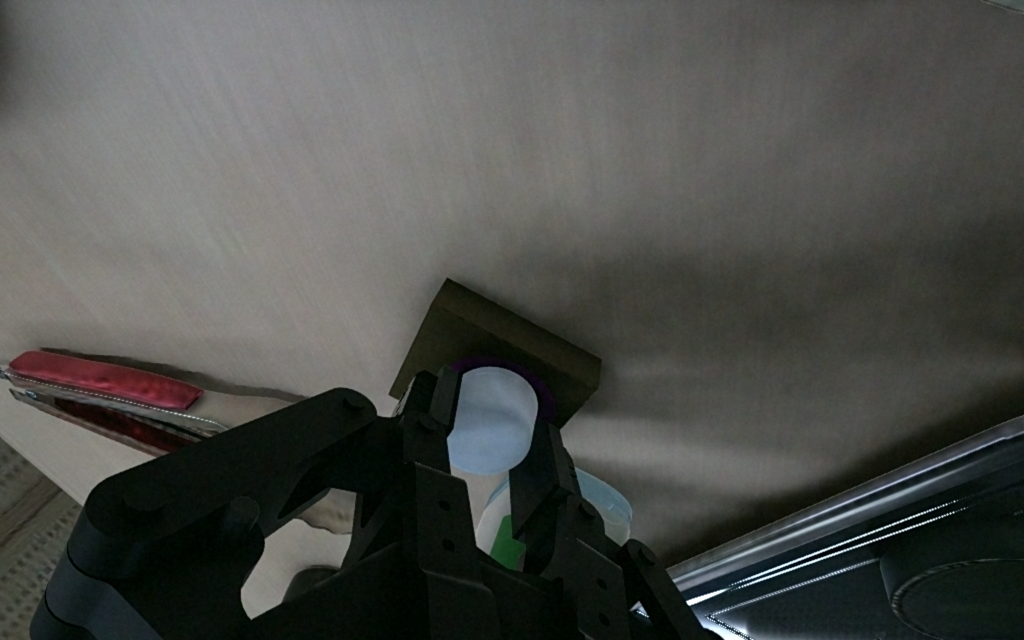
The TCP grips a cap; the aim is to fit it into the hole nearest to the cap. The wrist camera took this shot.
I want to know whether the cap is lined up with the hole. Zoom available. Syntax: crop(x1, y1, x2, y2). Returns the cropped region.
crop(390, 310, 560, 480)
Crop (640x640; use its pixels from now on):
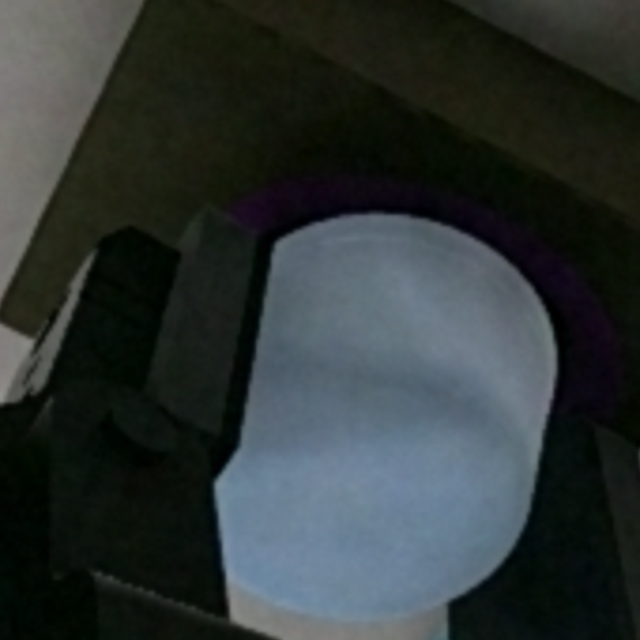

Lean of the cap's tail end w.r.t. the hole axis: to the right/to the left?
Right

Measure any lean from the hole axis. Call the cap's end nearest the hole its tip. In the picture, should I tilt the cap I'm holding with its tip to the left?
No

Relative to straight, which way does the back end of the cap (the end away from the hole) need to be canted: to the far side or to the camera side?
Far side

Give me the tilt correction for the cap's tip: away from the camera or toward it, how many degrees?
Toward the camera, 12°

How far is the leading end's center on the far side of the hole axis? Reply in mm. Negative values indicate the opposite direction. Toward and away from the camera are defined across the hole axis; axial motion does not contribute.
-4

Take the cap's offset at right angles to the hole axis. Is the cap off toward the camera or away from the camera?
toward the camera

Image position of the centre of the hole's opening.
(399, 345)

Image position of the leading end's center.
(386, 354)

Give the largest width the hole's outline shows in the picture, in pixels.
363

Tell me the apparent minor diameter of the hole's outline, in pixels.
238

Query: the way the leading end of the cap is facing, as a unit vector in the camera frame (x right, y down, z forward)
[0.06, -0.46, 0.89]

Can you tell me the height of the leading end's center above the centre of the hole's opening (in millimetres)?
5

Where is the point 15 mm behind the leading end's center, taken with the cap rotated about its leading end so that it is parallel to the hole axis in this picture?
(344, 478)

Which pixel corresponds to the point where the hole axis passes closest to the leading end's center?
(385, 384)

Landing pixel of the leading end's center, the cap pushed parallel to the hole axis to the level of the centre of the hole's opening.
(399, 315)
